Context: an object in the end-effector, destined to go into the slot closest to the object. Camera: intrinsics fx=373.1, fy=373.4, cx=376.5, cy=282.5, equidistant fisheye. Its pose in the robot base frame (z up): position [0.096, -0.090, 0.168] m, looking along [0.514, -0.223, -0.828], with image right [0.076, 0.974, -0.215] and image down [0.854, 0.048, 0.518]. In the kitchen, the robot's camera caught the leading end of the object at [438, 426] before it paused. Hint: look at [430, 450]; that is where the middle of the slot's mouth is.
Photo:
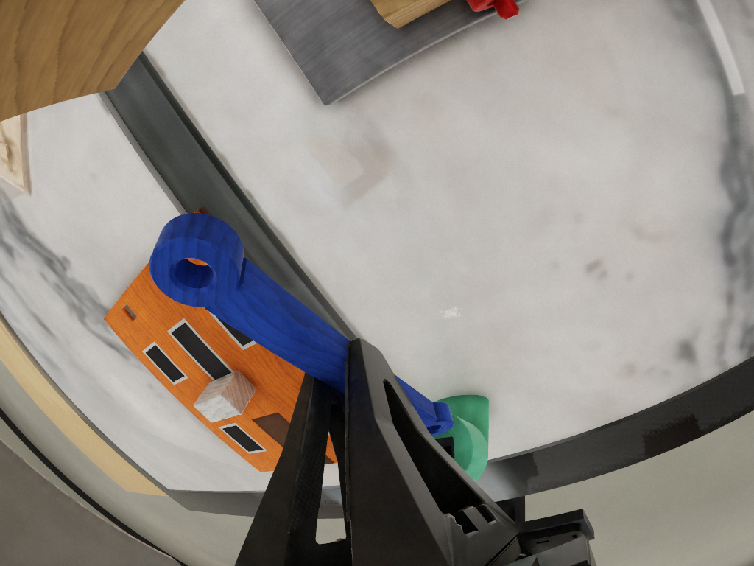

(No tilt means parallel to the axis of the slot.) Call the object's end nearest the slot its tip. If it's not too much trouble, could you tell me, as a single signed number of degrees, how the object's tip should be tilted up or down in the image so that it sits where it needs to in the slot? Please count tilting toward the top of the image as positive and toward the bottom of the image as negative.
+4°
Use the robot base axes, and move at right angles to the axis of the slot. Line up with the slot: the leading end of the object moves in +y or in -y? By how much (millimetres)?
5.9 mm -y
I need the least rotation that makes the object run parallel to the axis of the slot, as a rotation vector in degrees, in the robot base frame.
[-3, 5, -1]
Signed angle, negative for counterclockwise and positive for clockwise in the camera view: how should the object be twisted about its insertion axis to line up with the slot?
12°
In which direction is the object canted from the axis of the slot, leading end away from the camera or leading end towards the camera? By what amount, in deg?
4 degrees towards
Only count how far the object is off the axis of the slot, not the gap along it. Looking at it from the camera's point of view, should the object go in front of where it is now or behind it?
behind
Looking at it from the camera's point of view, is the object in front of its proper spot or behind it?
front
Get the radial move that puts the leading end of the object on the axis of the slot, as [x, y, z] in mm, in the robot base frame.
[7.9, -5.9, 9.6]
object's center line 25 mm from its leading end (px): [417, 413]
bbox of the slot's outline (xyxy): [410, 437, 452, 462]
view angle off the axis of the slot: 22 degrees
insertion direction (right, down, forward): [0.49, 0.47, 0.73]
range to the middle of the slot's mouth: 20.4 cm
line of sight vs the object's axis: 27 degrees
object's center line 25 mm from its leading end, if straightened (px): [418, 418]
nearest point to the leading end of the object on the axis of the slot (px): [423, 448]
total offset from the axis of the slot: 13.8 mm
